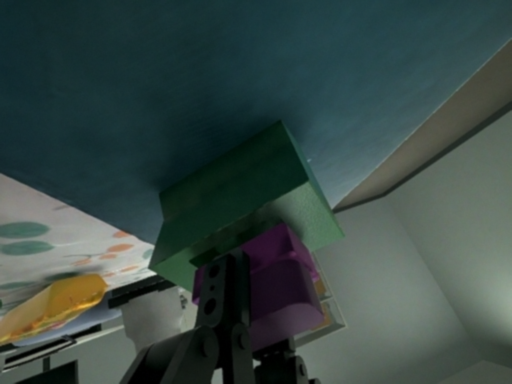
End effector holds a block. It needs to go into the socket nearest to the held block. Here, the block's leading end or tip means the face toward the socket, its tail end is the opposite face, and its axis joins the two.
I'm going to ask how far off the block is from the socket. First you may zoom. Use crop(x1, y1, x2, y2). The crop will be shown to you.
crop(130, 154, 360, 384)
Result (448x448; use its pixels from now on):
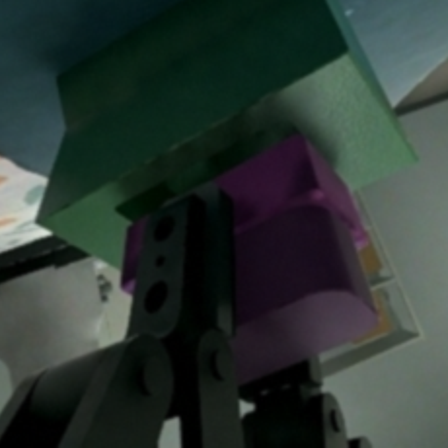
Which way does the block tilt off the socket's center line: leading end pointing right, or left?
Left
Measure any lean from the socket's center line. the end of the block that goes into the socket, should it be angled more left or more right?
right
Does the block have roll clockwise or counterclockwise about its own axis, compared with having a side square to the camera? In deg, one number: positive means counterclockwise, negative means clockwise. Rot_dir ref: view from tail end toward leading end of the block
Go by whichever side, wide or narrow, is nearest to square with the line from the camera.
30
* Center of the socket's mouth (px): (225, 193)
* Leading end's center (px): (237, 208)
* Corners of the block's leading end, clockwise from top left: (123, 228), (300, 130), (350, 189), (189, 269)
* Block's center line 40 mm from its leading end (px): (254, 348)
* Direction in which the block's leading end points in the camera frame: [-0.11, -0.59, 0.80]
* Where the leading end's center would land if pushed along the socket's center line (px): (236, 191)
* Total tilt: 2°
